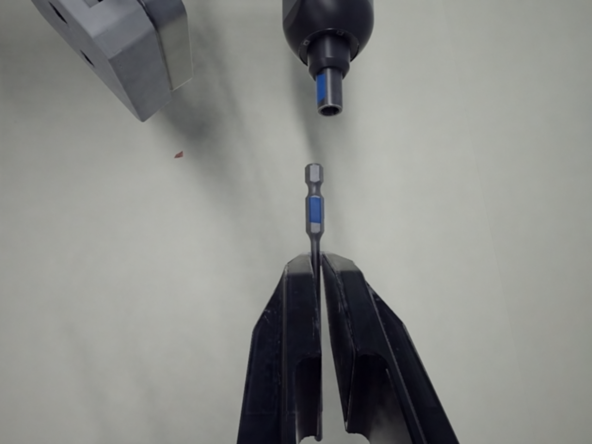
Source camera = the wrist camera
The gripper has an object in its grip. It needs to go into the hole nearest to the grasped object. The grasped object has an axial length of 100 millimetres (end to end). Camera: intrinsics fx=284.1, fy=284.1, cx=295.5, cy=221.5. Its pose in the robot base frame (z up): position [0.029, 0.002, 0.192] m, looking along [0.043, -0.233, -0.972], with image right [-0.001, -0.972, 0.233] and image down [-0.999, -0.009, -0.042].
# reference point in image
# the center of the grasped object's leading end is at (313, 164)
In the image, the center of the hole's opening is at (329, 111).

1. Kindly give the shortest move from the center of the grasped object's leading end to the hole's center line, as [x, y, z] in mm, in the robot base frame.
[0.0, -6.7, 0.5]
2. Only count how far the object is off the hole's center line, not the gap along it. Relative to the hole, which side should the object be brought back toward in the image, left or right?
Right
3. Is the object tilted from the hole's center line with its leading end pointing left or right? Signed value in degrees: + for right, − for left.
0
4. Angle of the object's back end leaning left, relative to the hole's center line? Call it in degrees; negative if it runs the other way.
0
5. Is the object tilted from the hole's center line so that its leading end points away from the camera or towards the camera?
towards
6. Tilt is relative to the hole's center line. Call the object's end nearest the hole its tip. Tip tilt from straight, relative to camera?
2° toward the camera.
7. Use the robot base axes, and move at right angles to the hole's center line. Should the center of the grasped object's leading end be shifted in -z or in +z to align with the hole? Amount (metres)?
0.000 m
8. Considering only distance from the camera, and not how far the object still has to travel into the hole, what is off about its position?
It is too close to the camera
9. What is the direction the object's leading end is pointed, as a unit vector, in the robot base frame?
[1.00, 0.01, -0.02]
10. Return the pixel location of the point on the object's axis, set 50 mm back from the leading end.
(316, 297)
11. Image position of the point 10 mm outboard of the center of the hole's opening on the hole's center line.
(330, 136)
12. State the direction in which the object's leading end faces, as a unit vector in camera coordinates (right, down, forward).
[-0.01, -1.00, 0.06]
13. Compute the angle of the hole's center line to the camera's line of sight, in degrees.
64 deg
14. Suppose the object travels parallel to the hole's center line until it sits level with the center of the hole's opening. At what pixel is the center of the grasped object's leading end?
(313, 110)
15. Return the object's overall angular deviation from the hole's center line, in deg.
2 deg
